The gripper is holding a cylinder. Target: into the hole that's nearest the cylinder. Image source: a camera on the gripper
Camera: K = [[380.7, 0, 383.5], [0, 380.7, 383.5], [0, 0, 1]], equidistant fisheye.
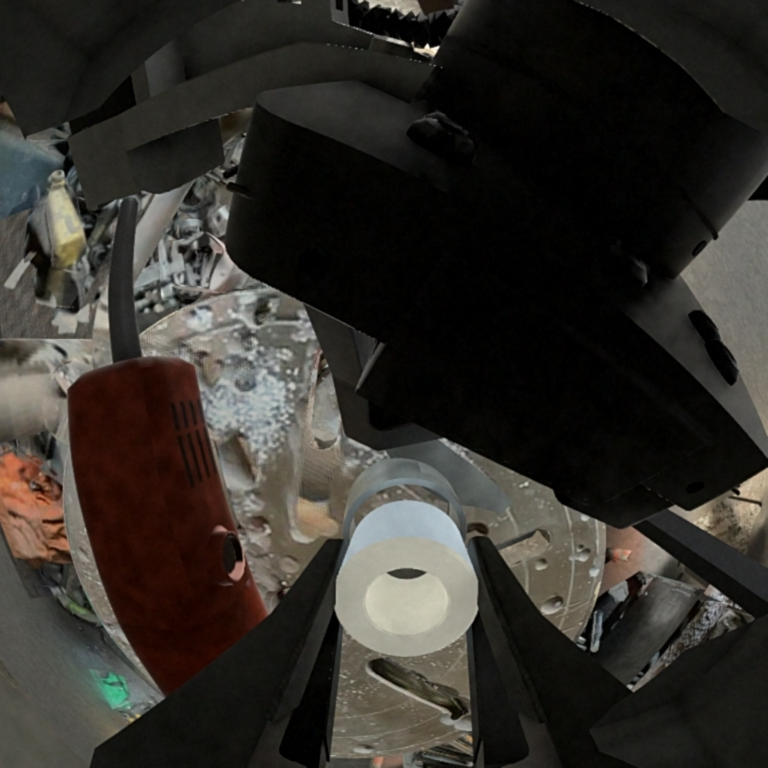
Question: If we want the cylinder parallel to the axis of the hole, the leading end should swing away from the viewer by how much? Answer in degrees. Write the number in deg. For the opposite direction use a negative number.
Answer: -7
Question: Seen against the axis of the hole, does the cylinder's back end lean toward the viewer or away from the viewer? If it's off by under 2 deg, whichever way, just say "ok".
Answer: toward
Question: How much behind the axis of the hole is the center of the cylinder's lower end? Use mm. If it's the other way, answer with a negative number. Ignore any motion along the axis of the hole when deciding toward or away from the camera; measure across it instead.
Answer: 3.7
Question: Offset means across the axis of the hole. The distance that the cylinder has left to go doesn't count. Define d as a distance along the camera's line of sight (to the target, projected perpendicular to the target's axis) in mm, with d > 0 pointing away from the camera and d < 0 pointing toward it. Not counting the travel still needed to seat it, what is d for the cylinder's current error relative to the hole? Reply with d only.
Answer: 3.7
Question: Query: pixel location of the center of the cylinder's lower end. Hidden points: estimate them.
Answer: (406, 551)
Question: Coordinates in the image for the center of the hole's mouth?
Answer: (405, 535)
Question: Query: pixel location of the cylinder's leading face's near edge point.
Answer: (399, 499)
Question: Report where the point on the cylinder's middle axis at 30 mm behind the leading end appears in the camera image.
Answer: (406, 600)
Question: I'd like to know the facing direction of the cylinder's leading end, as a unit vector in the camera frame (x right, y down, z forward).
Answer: [0.06, 0.02, 1.00]
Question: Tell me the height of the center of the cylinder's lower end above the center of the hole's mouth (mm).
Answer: 3.6 mm
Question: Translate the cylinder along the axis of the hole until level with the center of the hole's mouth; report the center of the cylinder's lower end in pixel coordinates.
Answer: (405, 545)
